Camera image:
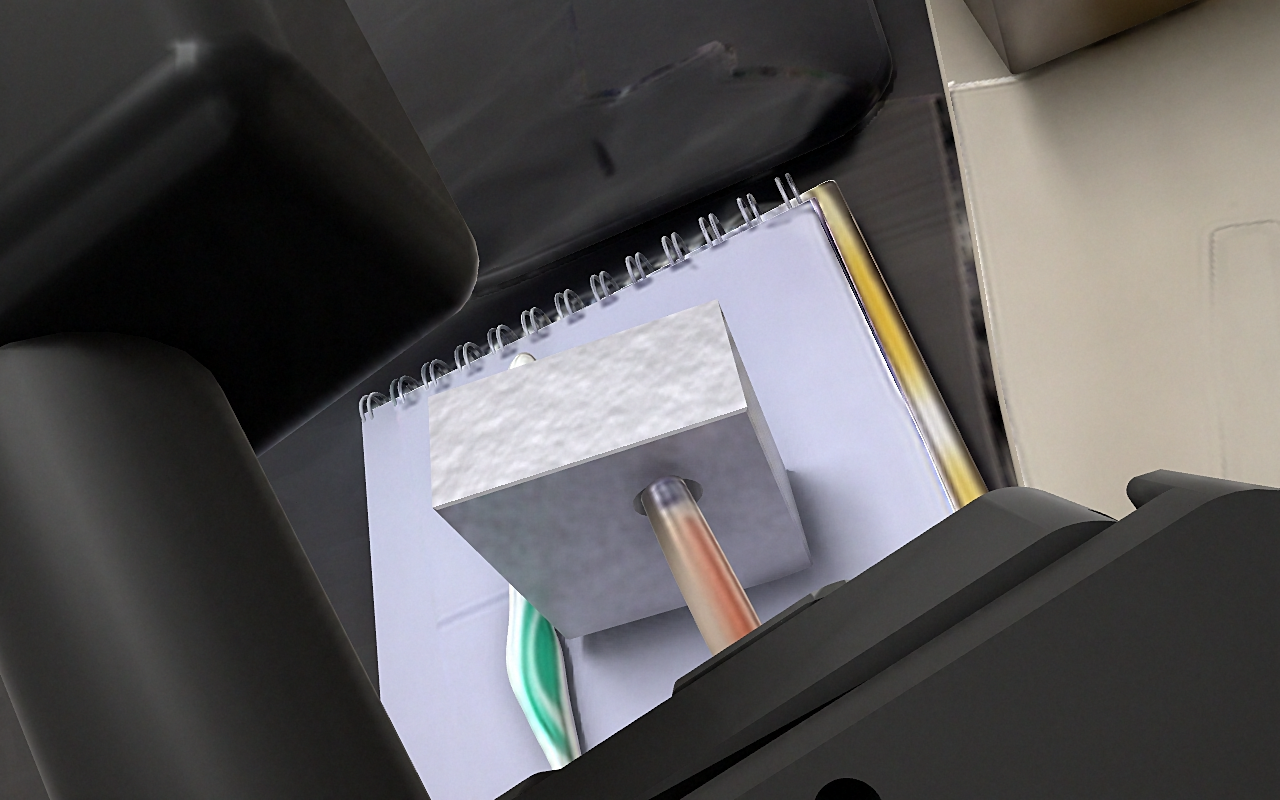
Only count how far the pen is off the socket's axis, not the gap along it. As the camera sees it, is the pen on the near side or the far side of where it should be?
the near side

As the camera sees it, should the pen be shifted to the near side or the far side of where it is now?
the far side

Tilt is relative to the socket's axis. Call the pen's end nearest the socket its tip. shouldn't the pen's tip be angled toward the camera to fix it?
yes

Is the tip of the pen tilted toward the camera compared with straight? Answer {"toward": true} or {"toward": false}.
{"toward": false}

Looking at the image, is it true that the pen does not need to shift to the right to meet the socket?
No

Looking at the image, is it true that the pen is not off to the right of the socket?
Yes

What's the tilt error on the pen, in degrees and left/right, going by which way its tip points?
12° left
